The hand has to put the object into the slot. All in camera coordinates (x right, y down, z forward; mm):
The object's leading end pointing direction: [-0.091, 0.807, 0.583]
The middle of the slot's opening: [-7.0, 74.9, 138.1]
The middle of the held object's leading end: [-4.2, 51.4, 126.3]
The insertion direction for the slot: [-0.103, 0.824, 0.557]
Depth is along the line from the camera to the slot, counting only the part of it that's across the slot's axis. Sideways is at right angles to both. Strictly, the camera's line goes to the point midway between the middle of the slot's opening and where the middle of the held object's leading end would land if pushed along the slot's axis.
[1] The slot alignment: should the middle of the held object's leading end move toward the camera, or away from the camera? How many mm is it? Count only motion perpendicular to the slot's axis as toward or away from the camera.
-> 3 mm toward
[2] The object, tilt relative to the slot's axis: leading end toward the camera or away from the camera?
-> Away
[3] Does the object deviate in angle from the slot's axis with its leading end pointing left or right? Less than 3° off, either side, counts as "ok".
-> ok
